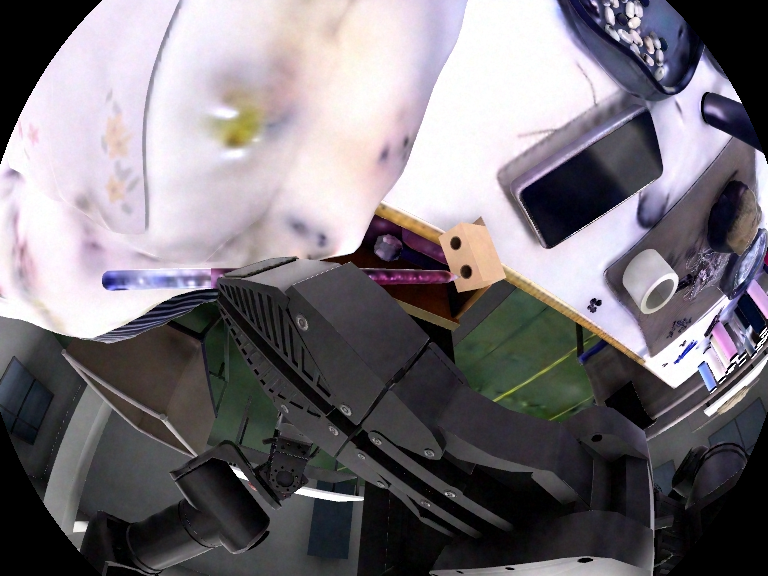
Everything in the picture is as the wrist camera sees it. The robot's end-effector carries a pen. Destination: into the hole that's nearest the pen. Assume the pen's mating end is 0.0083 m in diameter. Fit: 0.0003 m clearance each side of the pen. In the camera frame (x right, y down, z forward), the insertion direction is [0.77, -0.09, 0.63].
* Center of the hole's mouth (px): [466, 271]
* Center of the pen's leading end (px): [460, 276]
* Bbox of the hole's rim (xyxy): [461, 265, 471, 277]
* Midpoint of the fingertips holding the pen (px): [245, 284]
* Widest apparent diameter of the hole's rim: 12 px
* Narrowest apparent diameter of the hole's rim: 10 px
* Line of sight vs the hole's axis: 34°
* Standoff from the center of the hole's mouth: 4.9 mm
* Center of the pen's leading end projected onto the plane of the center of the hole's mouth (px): [464, 276]
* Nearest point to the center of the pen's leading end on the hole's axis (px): [462, 272]

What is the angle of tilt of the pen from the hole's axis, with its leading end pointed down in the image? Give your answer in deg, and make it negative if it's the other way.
+4

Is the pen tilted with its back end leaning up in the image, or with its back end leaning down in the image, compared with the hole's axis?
Up

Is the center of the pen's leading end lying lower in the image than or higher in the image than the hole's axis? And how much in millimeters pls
Lower, 3.1 mm

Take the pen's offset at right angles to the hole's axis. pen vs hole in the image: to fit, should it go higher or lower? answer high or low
high

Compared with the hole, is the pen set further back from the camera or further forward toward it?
Further back

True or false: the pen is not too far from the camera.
False

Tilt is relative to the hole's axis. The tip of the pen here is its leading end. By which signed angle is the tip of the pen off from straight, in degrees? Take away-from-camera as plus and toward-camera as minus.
-4°

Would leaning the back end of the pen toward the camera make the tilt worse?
No
